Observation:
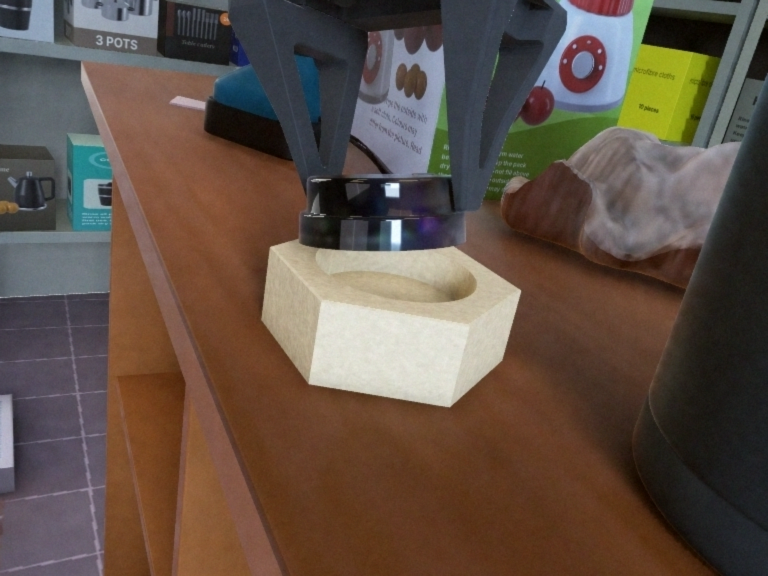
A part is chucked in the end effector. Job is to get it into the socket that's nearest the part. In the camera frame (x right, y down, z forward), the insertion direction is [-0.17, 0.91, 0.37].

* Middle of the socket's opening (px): (396, 267)
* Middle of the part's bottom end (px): (382, 239)
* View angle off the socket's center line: 70°
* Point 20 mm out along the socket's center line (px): (406, 219)
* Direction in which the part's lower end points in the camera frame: [0.00, 0.98, 0.19]
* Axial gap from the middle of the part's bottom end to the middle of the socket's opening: 12.6 mm
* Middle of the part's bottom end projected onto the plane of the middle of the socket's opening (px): (376, 271)
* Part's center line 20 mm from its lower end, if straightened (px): (391, 188)
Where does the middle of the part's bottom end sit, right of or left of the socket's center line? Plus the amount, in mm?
Left, 7.4 mm
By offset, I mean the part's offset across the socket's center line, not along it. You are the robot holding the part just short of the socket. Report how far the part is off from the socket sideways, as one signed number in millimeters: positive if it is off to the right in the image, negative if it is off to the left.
-7.4 mm
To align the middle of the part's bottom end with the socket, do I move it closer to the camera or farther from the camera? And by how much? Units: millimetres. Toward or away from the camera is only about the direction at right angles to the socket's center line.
Farther, 7.7 mm
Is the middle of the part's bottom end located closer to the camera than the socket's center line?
Yes
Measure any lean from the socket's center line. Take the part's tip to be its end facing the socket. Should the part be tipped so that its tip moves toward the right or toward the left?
Its tip should move toward the left.
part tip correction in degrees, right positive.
-11
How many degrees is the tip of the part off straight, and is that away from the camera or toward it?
11°, toward the camera
